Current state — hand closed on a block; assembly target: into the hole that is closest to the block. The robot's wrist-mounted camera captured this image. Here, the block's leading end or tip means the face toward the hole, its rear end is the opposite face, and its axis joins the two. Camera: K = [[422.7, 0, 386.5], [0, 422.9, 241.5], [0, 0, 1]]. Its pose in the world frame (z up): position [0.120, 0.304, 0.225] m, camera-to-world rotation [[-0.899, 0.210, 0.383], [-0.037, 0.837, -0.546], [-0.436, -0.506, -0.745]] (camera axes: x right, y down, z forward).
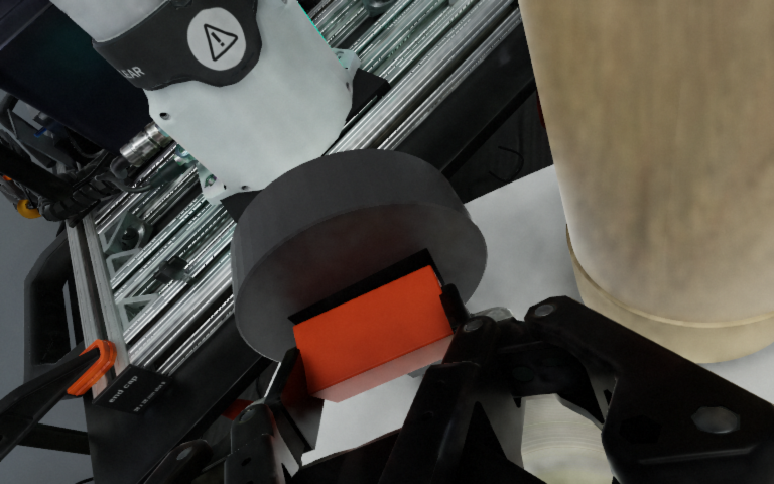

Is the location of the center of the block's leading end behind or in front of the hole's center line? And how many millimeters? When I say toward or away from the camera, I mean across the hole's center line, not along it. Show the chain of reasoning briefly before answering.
Leading end at [371, 306], hole at [370, 300]
Gap along the axis ≈ 4.4 mm
Pushed straight in, it lands at [368, 297]
Its miss has a component of 3.0 px toward the viewer
Scale that way ≈ 1.35 px/mm
Offset = 3.0 / 1.35 = 2.2 mm
Answer: in front, 2.2 mm
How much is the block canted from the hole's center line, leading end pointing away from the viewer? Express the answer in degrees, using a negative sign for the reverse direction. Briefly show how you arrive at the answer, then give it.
If it were straight, the block would be seen about 57° from end-on
It's seen about 66° from end-on
Its rear end leans 66 - 57 = 9° away from the viewer, so its leading end points toward the viewer
Answer: -9
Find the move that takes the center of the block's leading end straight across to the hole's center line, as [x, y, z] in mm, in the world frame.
[0.3, 0.1, -2.2]
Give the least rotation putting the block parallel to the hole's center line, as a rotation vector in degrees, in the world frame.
[8, 3, 3]
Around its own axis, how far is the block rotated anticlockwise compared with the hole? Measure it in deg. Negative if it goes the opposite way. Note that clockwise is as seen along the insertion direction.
0
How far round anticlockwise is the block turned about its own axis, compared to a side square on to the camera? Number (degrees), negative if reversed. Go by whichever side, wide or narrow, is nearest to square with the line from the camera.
13
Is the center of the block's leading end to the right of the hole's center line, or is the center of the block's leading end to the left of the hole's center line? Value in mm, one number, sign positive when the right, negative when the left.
-0.4
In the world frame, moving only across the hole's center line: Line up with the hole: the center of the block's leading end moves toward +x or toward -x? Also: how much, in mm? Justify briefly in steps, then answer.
Move to the right ≈ 0.4 mm, along [-0.88, -0.35, -0.31]
Move away from the viewer ≈ 2.2 mm, along [0.29, 0.11, -0.95]
x: 0.4 × -0.88 + 2.2 × 0.29 = 0.3 mm
Answer: +x, 0.3 mm
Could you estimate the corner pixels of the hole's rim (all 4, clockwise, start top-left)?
[286, 317], [426, 247], [445, 284], [321, 345]
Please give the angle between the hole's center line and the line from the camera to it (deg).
56°
